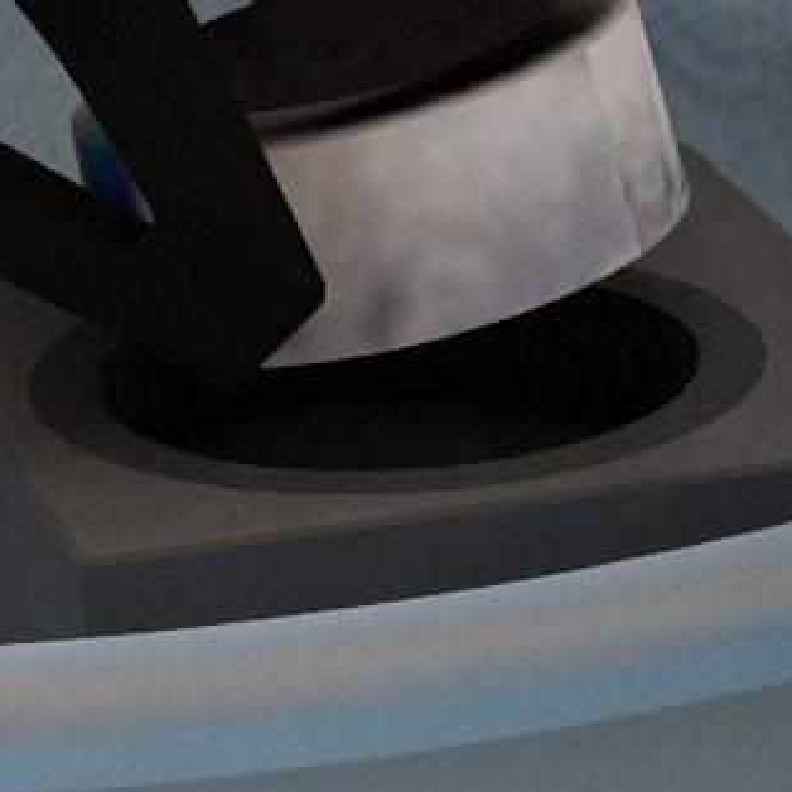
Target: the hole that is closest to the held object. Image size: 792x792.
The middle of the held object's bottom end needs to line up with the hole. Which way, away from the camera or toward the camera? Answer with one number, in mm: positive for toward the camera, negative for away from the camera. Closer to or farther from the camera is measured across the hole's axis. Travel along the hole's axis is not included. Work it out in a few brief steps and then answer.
Bottom at (397, 255), hole at (394, 366)
Gap along the axis ≈ 8.0 mm
Pushed straight in, it lands at (401, 336)
Its miss has a component of 29.6 px away from the camera
Scale that way ≈ 3.48 px/mm
Offset = 29.6 / 3.48 = 8.5 mm
Answer: 8.5
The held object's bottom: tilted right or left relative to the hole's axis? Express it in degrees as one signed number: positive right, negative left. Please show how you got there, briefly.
Bottom at (397, 255)
20 mm back along its center line: (349, 55)
If it were straight, that would be at (387, 50)
The difference has a component of 38.1 px left
At about 10.84 px/mm, that's 38.1 / 10.84 = 3.5 mm
Its tail end leans asin(3.5 / 20) = 10° that way, so its bottom points right
Answer: 10
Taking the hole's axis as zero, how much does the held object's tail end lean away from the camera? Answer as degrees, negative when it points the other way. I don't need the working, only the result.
1
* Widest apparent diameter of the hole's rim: 605 px
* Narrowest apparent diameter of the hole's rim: 198 px
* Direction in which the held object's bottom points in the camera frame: [0.25, 0.91, 0.32]
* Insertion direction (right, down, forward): [0.08, 0.93, 0.36]
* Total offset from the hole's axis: 8.5 mm
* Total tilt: 10°
